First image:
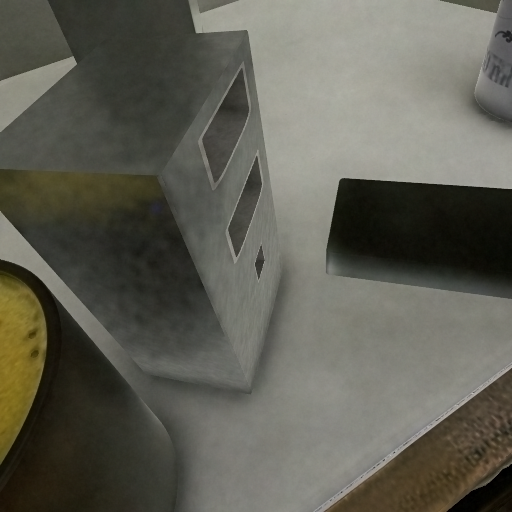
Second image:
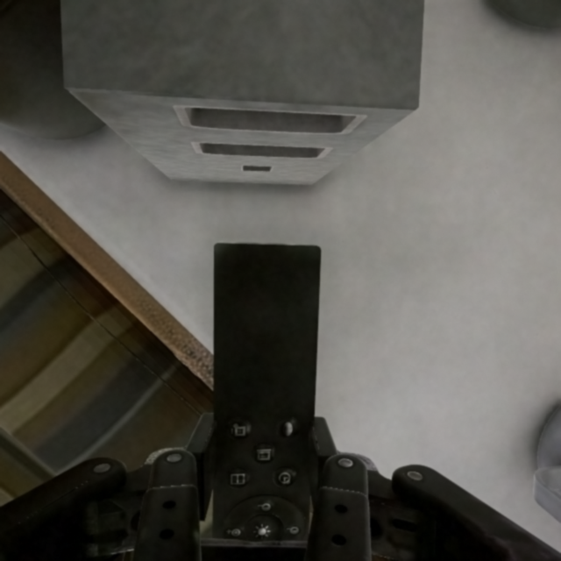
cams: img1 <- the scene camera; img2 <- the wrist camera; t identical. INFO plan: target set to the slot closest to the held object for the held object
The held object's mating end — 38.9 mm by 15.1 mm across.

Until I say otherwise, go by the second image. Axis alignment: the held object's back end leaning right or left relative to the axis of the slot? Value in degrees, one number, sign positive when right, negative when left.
-1
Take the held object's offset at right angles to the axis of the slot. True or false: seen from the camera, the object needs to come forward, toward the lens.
True
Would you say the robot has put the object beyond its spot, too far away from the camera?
Yes
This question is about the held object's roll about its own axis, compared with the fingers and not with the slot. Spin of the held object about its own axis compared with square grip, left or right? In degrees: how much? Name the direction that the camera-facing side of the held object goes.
5° right
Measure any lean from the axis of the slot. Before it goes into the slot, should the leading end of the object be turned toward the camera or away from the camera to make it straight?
away
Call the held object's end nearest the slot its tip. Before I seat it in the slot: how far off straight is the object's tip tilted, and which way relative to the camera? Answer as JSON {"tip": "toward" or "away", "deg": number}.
{"tip": "toward", "deg": 2}
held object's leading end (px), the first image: (332,225)
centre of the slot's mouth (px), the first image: (247,205)
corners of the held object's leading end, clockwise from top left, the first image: (339,177), (337,204), (324,277), (325,251)
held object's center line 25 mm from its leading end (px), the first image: (401,232)
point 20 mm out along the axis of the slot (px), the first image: (300,208)
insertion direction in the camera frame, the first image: [-0.96, -0.09, 0.26]
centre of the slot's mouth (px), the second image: (261,151)
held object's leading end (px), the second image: (267,243)
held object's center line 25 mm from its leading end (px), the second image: (265,308)
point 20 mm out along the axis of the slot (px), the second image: (261,210)
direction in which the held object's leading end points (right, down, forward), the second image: [0.03, -0.99, -0.14]
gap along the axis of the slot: 31.3 mm
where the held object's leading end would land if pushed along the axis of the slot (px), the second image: (268,157)
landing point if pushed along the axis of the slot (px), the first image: (253,219)
